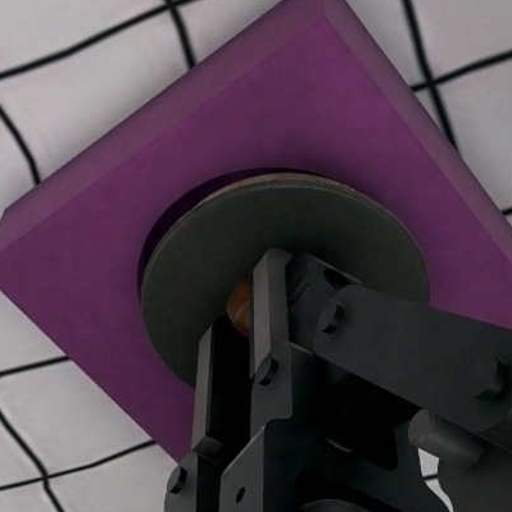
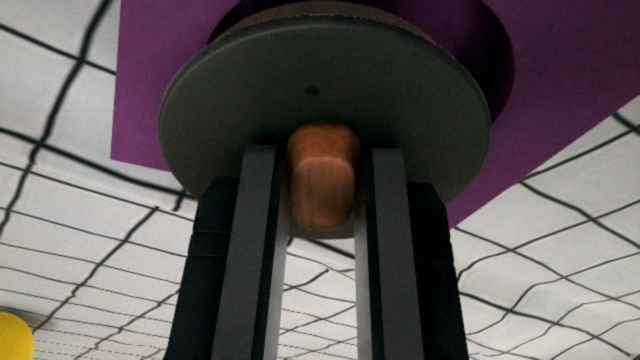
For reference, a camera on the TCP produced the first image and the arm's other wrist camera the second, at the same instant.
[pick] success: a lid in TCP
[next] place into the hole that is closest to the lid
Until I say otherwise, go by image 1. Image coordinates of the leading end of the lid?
(281, 276)
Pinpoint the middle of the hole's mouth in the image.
(271, 289)
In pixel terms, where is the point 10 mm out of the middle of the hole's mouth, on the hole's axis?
(270, 315)
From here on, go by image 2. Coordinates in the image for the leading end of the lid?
(324, 114)
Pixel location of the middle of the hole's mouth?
(354, 98)
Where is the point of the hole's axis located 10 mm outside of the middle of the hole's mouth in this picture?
(355, 138)
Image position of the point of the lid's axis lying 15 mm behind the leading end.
(323, 173)
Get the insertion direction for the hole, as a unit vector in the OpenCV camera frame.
[0.02, -0.85, 0.53]
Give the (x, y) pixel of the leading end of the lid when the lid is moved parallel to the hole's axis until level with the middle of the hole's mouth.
(324, 101)
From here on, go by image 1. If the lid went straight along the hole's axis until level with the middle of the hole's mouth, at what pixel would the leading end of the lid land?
(281, 268)
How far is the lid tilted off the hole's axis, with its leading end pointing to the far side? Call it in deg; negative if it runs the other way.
-3
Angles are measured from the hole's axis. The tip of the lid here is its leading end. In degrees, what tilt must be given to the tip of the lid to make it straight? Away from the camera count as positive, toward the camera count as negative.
+3°
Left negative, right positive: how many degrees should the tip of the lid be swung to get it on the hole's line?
4°
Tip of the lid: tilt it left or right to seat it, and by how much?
Right by 4°
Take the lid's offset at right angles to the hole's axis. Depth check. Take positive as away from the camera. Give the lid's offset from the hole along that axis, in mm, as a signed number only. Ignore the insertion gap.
-5.8
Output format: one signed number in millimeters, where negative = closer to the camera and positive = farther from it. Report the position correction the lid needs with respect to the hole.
5.8
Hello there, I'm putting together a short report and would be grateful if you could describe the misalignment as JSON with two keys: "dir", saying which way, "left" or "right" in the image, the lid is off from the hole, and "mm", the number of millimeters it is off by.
{"dir": "right", "mm": 2.1}
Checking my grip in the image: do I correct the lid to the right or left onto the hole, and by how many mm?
Left, 2.1 mm
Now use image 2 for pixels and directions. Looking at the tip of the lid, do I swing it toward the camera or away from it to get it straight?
Toward
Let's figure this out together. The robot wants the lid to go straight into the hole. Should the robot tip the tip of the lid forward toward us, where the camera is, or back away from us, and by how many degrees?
Forward toward us, 4 degrees.
